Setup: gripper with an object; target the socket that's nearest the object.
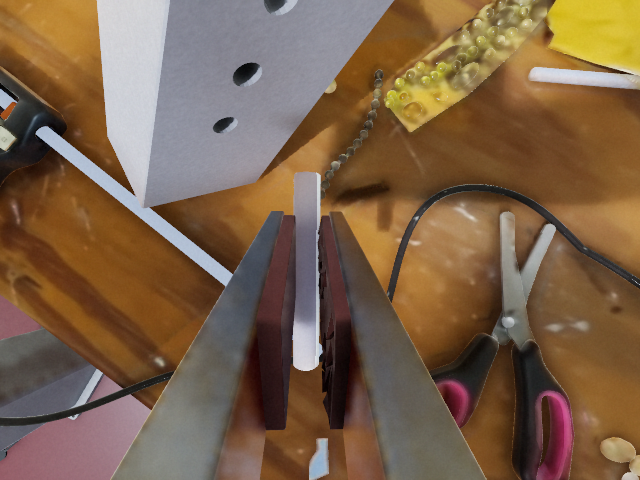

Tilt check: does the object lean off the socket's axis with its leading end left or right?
Right

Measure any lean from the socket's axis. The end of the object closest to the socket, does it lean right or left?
It leans right.

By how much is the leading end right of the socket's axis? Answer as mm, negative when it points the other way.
2.3

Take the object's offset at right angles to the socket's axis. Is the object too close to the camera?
Yes.

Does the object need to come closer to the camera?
No.

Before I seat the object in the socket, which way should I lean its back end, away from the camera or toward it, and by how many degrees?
Toward the camera, by 5 degrees.

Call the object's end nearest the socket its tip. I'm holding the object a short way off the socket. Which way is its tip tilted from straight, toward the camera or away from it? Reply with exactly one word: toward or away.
toward

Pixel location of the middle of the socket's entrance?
(247, 75)

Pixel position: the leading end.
(307, 173)

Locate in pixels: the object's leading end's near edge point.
(305, 171)

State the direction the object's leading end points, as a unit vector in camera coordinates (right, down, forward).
[0.01, -1.00, -0.06]

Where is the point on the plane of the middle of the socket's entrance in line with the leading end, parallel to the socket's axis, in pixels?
(250, 62)

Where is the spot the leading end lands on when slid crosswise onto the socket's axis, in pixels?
(301, 181)

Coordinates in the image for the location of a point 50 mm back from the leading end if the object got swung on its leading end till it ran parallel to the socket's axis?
(392, 341)
